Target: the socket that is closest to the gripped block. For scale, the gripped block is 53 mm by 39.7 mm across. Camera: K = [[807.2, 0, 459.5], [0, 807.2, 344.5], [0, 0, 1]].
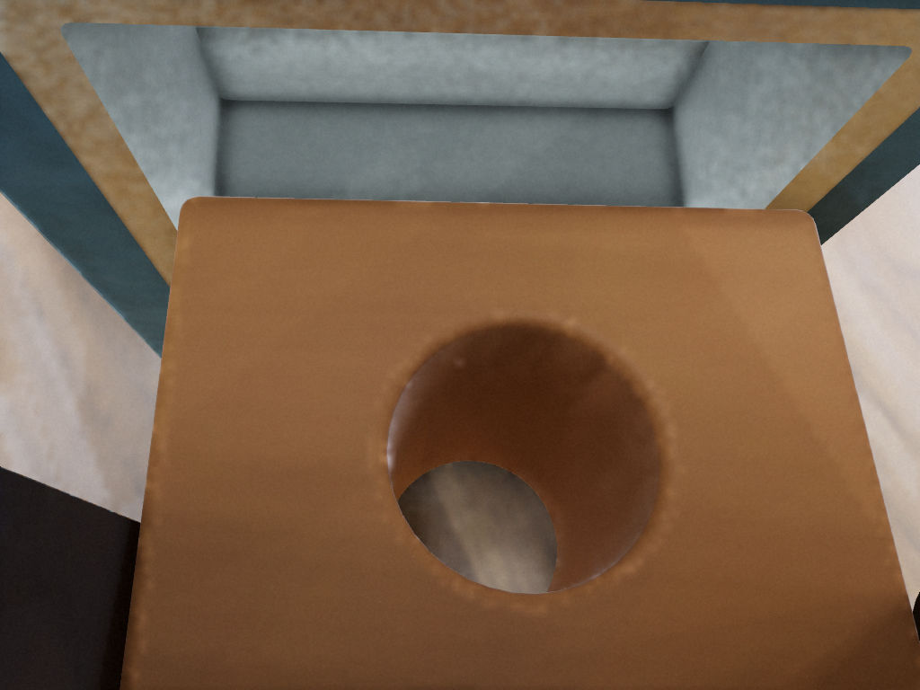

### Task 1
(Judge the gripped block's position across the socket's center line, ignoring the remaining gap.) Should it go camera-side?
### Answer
Yes.

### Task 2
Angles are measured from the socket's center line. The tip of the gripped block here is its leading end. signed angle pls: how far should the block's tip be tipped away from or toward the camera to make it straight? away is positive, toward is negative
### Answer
-7°

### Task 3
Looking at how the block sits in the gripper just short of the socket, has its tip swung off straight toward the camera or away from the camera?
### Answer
Its tip has swung 7° away from the camera.
